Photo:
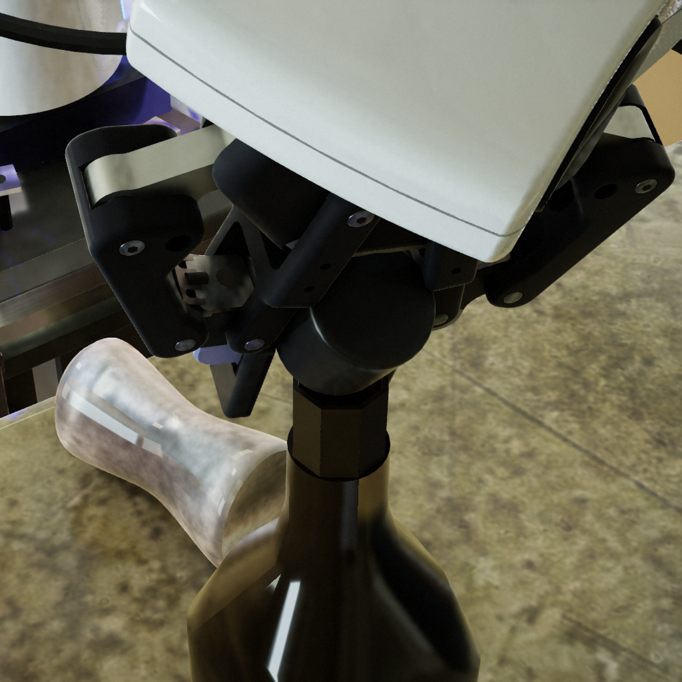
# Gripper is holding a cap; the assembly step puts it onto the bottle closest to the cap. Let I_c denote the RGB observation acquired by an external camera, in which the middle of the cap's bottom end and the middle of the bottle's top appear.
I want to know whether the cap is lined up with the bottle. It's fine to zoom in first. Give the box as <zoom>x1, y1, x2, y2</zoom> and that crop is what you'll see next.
<zoom>200, 160, 520, 480</zoom>
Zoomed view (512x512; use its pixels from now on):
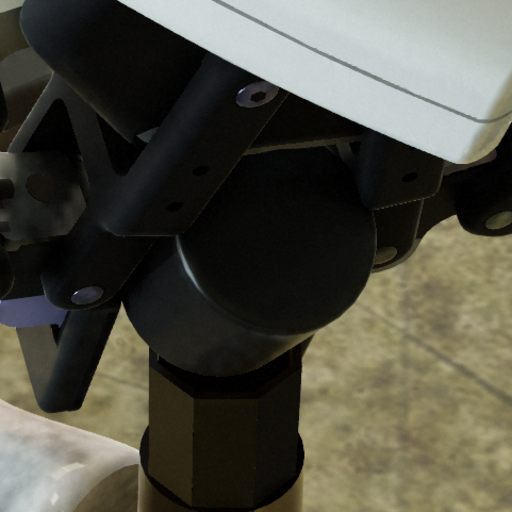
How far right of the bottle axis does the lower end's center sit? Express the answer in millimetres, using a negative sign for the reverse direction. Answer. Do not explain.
-2.5
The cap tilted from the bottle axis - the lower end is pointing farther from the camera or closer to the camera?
Farther
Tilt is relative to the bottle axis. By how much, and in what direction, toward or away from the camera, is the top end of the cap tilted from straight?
31.5° toward the camera
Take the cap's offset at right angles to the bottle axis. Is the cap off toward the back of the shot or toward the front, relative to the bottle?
Toward the back
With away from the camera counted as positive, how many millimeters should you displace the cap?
-2.9 mm
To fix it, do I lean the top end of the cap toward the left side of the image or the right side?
Left side
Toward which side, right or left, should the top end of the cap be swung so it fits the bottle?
left
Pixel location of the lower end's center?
(211, 280)
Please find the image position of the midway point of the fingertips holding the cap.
(151, 342)
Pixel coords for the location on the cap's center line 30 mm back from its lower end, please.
(272, 233)
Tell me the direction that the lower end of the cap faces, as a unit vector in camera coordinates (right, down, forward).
[-0.30, 0.23, 0.93]
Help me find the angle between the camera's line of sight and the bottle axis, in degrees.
44.5°
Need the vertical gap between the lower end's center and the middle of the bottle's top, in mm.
10.8 mm
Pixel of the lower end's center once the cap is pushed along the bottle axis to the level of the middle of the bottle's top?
(209, 329)
